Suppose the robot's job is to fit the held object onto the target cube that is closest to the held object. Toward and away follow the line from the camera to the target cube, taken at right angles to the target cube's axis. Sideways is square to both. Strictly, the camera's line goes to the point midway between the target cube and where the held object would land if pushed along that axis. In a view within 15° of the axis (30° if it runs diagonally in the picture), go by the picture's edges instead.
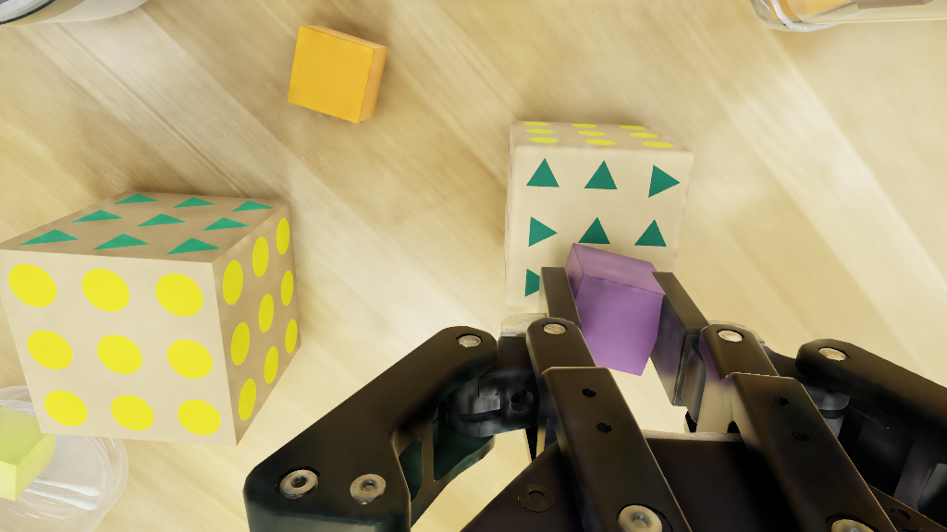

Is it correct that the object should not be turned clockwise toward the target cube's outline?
Yes

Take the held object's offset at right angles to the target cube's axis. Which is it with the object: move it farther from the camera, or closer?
Move it closer to the camera, 14 mm.

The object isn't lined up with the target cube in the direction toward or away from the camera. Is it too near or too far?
Too far
